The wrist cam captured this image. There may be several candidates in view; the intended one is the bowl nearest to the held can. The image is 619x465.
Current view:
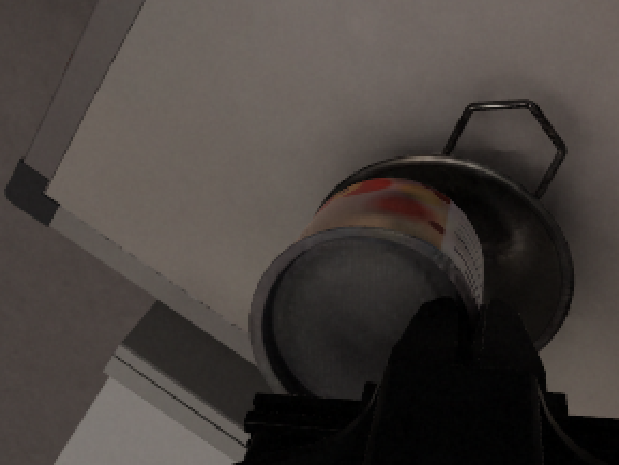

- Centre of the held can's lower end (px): (392, 264)
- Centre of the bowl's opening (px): (434, 278)
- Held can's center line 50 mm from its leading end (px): (368, 329)
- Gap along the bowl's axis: 10 mm
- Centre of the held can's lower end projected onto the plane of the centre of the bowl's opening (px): (397, 248)
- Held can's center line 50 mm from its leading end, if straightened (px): (359, 358)

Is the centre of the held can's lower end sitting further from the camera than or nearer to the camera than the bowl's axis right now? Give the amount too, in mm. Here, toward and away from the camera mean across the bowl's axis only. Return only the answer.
Nearer, 8 mm

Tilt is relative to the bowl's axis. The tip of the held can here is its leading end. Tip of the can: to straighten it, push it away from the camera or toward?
Toward

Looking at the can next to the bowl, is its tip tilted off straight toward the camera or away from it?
Its tip is tilted off away from the camera.

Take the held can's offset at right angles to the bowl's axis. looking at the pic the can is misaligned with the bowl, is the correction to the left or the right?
to the right

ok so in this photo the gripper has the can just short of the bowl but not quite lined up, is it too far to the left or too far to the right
too far to the left
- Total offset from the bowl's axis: 18 mm
